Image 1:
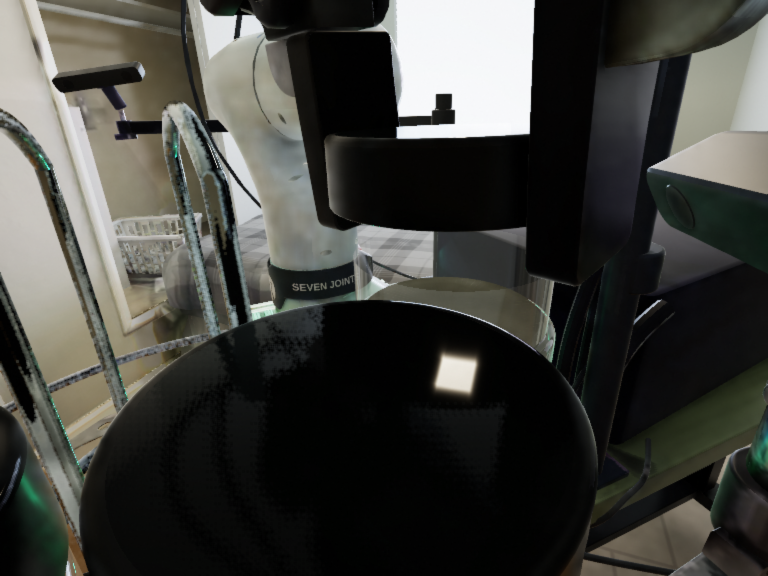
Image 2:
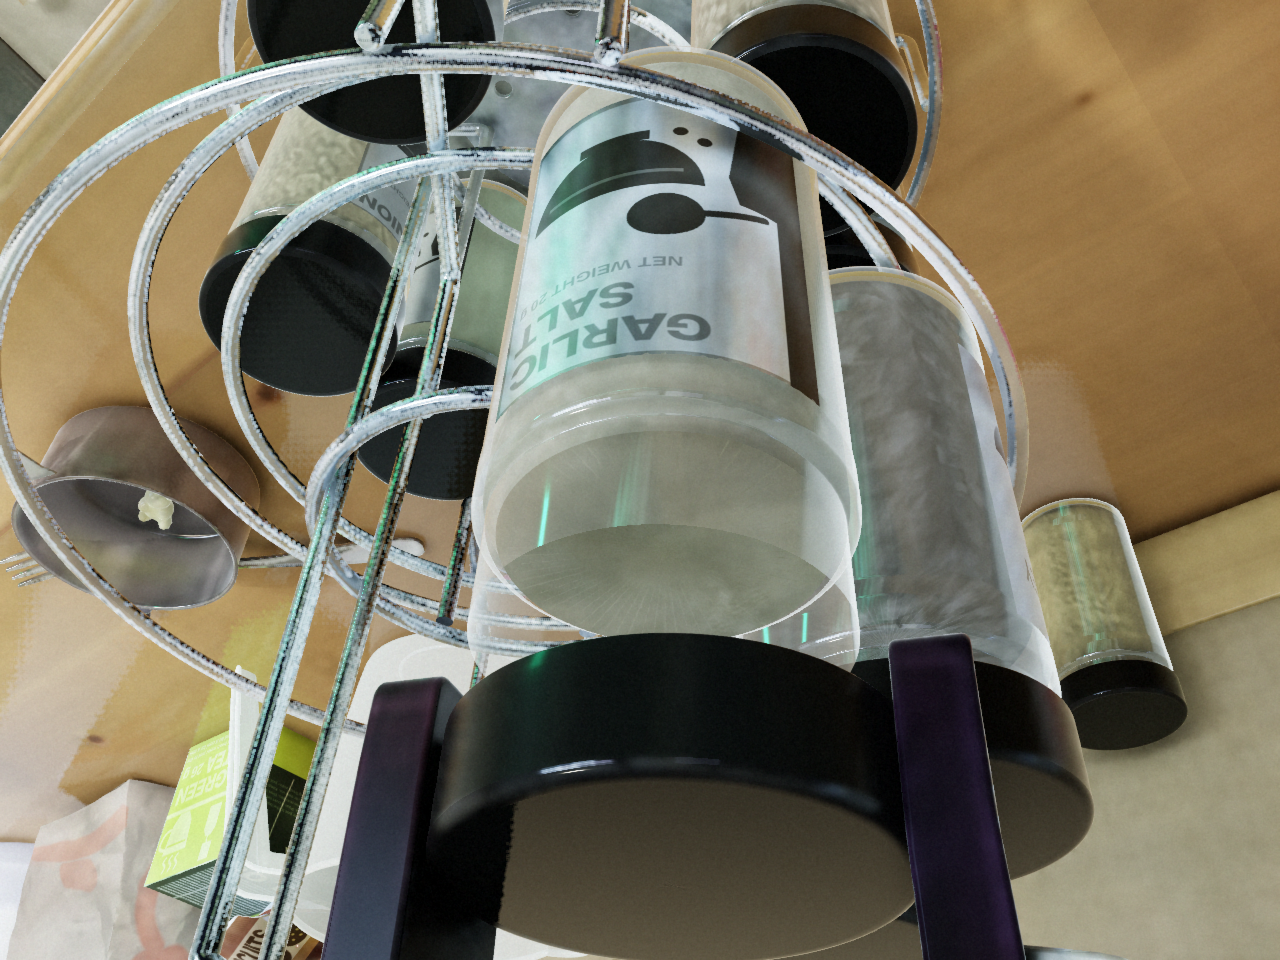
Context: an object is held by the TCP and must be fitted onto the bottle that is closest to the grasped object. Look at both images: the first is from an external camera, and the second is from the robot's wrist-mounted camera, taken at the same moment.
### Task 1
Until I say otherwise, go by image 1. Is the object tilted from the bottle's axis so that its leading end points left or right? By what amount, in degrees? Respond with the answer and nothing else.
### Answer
0 degrees
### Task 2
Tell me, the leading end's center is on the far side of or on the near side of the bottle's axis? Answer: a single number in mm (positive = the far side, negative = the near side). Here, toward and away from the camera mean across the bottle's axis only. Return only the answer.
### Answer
-2.7
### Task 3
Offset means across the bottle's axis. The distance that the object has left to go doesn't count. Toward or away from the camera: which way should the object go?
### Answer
Away from the camera
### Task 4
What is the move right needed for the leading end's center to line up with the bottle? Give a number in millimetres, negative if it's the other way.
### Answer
0.4
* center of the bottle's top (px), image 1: (448, 308)
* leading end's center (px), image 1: (450, 199)
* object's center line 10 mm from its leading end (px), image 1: (451, 143)
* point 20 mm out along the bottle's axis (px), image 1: (451, 216)
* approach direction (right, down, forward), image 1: [0.03, 0.92, 0.39]
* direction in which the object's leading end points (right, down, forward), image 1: [0.04, 0.92, 0.40]
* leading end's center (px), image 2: (677, 759)
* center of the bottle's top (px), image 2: (664, 551)
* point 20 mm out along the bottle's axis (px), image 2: (658, 711)
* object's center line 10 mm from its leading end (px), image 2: (674, 859)
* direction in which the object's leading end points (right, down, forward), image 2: [0.04, -0.75, 0.66]
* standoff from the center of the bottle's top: 24.0 mm
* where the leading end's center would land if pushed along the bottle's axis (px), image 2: (681, 562)
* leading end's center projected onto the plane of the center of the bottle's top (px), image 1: (446, 313)
